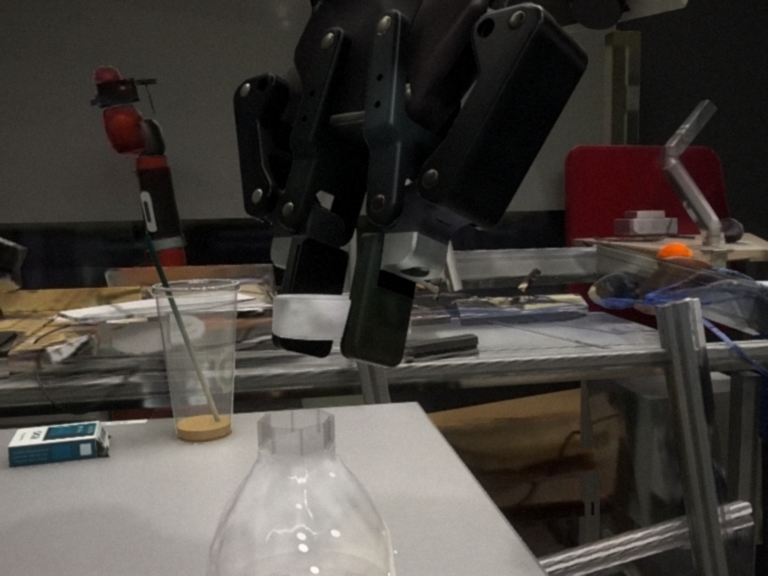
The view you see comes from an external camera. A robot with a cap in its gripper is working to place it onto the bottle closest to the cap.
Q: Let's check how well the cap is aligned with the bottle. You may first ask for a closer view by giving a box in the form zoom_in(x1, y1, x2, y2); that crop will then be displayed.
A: zoom_in(230, 270, 460, 500)
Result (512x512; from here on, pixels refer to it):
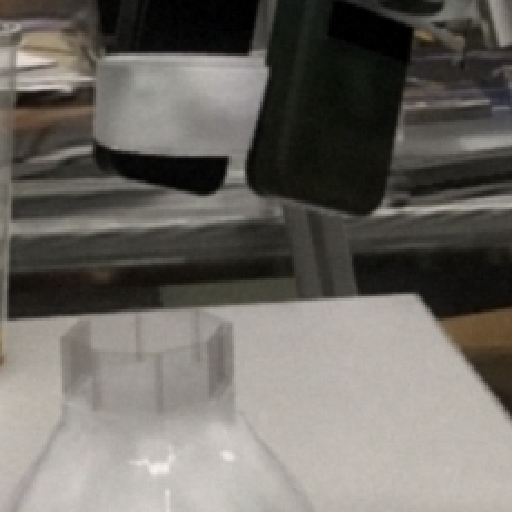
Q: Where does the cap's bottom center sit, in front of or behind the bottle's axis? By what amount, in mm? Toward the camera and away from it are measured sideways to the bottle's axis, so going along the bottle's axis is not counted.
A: In front, 3.0 mm
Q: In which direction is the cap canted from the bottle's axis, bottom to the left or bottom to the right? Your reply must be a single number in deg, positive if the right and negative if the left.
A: -3
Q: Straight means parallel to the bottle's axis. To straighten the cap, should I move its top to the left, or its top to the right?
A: Top to the left
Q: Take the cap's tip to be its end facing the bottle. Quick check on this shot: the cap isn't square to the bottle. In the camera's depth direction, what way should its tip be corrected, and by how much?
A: Away from the camera, 5°
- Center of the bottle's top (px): [146, 329]
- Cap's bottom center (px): [201, 145]
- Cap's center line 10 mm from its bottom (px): [203, 73]
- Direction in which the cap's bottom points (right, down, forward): [-0.03, 1.00, 0.03]
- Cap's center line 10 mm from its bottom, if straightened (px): [198, 74]
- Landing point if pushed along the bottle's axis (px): [207, 332]
